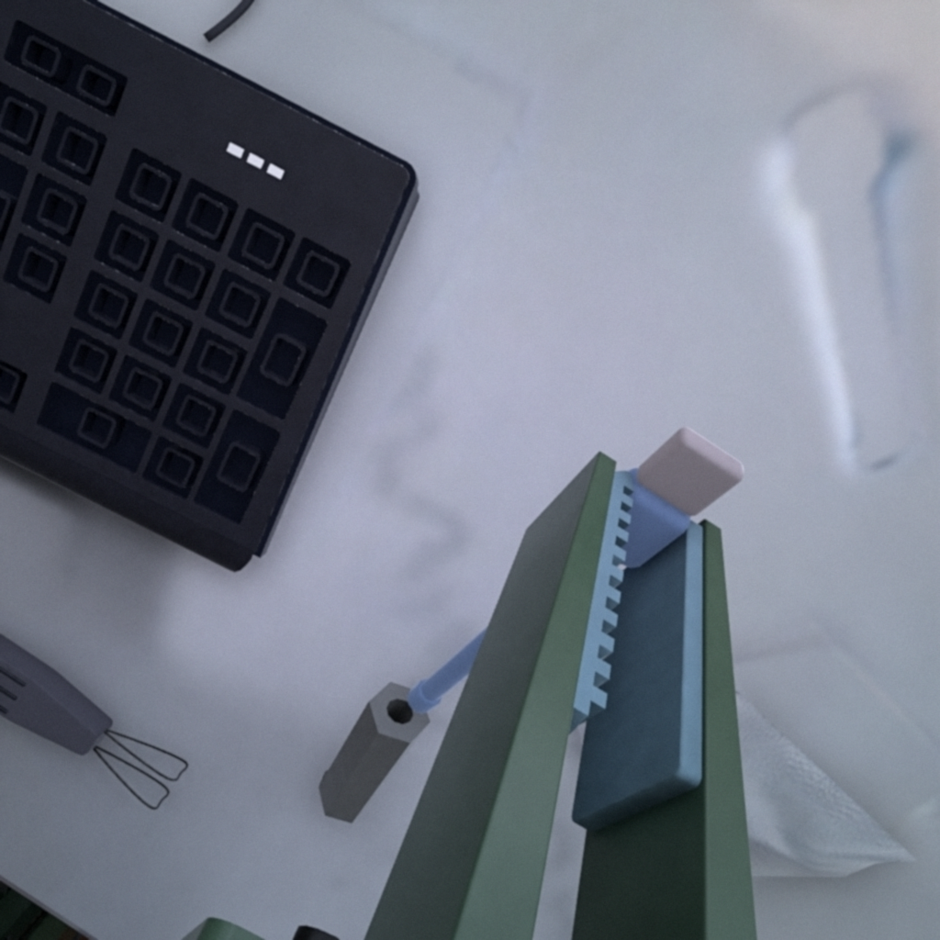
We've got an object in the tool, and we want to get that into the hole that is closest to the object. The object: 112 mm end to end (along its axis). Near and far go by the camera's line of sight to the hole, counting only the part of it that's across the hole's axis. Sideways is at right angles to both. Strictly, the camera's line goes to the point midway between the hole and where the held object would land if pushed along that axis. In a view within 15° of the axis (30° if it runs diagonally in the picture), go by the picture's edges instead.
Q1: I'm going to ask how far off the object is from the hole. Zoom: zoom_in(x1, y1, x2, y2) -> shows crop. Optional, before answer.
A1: zoom_in(350, 590, 540, 780)
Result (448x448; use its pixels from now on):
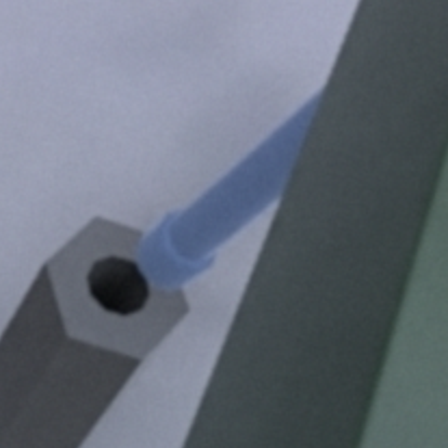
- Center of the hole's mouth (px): (118, 285)
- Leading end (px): (163, 261)
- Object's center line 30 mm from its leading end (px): (277, 164)
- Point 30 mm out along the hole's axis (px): (202, 158)
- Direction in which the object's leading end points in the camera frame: [-0.44, 0.57, 0.69]

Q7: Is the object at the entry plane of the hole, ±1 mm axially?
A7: No
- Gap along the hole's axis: 0.0167 m
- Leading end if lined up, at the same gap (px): (162, 218)
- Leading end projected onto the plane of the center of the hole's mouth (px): (117, 328)

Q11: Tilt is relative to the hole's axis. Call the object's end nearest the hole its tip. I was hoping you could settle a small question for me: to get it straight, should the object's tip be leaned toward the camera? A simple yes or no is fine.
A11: Yes

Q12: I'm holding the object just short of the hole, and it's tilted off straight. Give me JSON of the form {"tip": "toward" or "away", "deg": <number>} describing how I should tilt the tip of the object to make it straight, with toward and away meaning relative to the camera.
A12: {"tip": "toward", "deg": 6}

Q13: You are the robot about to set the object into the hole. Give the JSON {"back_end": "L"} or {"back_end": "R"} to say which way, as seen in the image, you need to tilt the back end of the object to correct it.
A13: {"back_end": "L"}

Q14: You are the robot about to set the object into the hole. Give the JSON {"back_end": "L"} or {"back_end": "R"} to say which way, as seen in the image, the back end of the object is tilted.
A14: {"back_end": "R"}

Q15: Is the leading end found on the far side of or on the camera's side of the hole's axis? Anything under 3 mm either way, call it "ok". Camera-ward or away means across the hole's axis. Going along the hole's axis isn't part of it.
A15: Camera's side

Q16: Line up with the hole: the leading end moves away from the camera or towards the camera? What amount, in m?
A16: Away, 0.0046 m
